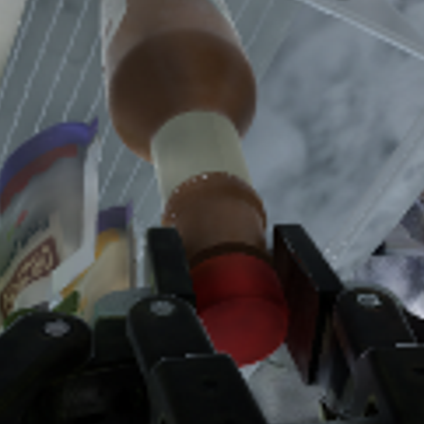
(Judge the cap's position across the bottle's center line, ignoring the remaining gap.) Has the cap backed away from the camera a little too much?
Yes
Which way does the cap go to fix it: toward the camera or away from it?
Toward the camera, 2 mm.
